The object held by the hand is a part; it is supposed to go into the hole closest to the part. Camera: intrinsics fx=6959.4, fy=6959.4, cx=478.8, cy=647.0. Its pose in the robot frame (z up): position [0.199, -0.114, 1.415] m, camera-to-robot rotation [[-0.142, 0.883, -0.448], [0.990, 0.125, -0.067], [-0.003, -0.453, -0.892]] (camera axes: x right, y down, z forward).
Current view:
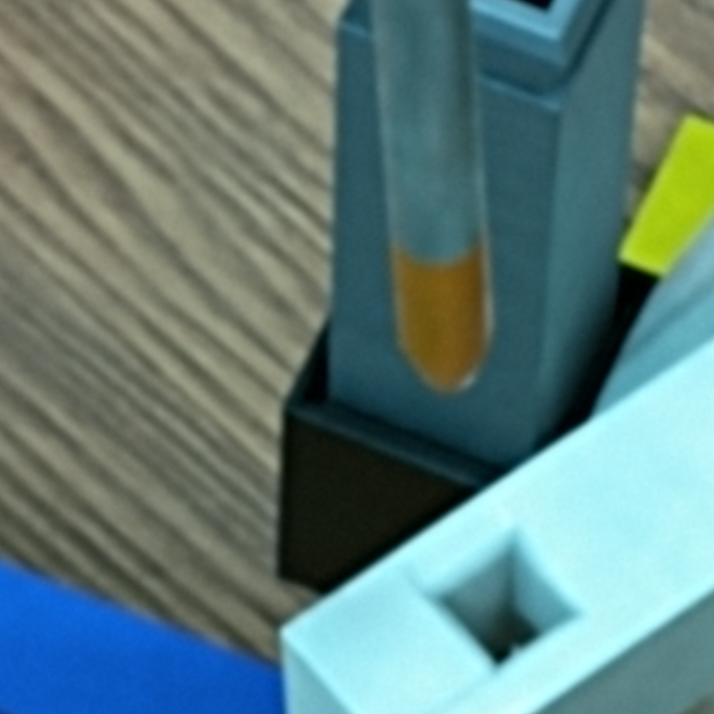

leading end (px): (448, 376)
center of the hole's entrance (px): (505, 601)
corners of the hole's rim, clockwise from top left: (432, 593), (514, 536), (578, 608), (496, 666)
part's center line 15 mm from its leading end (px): (437, 216)
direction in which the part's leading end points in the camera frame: [0.04, 0.56, 0.83]
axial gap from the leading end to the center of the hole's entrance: 28.0 mm
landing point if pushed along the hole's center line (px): (452, 602)
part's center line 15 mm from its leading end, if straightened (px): (446, 243)
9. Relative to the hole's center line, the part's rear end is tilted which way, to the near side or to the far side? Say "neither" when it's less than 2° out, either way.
far side
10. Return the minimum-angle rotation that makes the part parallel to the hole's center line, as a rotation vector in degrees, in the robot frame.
[-3, 7, 0]
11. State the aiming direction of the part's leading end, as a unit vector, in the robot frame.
[0.12, 0.05, -0.99]
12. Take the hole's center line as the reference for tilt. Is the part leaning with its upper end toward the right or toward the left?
Its upper end is leaning toward the left.
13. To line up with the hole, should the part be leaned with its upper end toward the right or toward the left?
Its upper end should be leaned toward the right.
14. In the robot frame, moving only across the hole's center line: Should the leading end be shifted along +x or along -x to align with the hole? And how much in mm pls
0.5 mm -x
